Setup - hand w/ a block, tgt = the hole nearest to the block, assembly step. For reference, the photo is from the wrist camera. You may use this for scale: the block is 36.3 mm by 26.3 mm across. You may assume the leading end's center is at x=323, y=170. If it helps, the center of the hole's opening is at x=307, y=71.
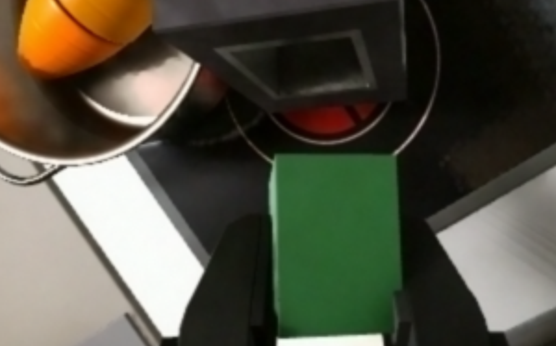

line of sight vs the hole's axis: 72°
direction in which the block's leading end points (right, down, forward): [-0.02, -0.99, 0.11]
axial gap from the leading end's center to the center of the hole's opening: 25.5 mm
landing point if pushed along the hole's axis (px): x=320, y=70
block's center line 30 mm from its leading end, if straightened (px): x=328, y=289
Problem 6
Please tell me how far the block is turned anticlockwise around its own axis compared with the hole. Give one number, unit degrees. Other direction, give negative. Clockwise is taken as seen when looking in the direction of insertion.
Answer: -20
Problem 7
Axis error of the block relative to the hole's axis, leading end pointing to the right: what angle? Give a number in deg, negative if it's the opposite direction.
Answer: 1
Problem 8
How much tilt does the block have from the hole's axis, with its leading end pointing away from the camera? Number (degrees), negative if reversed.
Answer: 5
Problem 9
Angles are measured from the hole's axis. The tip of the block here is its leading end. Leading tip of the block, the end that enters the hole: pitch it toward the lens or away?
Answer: Toward the lens
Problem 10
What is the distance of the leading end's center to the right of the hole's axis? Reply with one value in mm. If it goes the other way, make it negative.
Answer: 3.1
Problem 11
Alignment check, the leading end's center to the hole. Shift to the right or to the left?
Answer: left
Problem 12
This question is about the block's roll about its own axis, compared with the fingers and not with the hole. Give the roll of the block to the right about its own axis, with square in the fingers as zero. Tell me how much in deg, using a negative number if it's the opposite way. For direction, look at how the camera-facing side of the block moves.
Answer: 8
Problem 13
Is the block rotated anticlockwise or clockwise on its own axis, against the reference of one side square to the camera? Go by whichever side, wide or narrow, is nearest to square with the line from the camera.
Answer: clockwise
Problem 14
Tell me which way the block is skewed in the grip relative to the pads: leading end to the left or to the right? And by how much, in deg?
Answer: 0°
